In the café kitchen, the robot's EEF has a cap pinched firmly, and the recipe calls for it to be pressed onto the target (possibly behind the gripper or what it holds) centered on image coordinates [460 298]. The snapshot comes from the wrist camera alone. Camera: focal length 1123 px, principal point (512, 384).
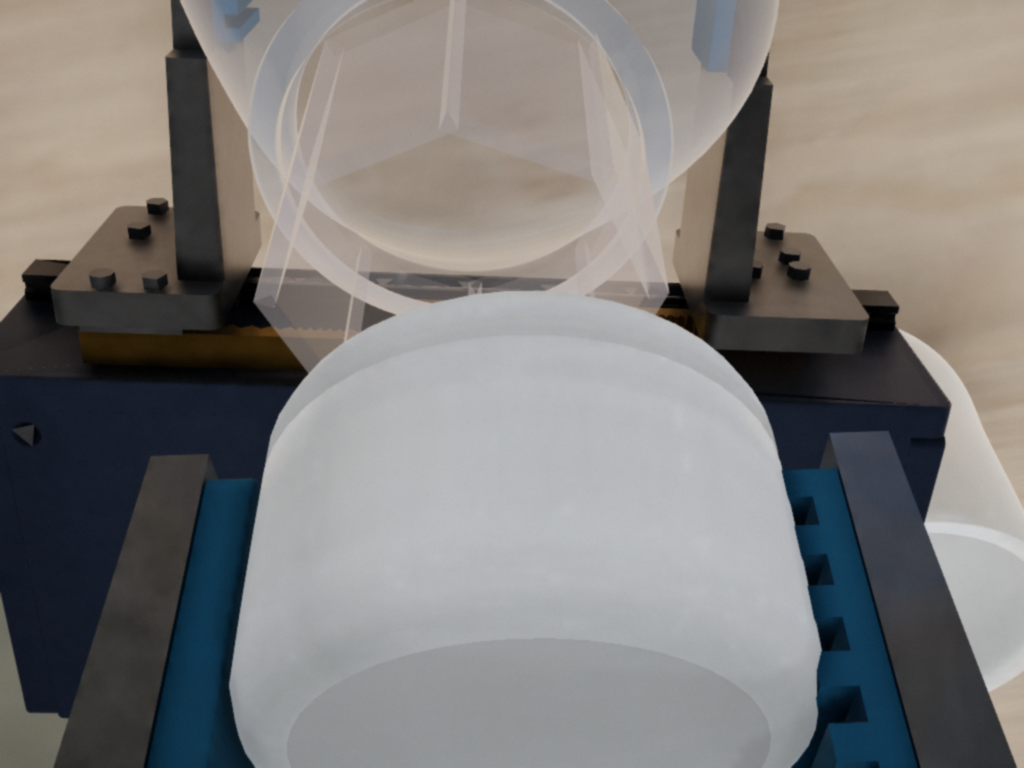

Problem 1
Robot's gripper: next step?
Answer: Tilt the cap's back end 5° to the near side, pivoting on its leading end. Move the cap 4.3 mm left and 7.8 mm to the near side. Then push it straight on.
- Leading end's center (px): (520, 449)
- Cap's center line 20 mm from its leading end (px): (528, 729)
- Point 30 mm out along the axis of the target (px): (438, 696)
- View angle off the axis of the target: 39°
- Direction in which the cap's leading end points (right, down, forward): [-0.02, -0.74, 0.68]
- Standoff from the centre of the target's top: 6.3 mm
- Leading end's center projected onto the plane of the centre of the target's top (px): (520, 385)
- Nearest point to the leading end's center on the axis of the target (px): (456, 361)
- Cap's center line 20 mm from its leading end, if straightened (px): (522, 715)
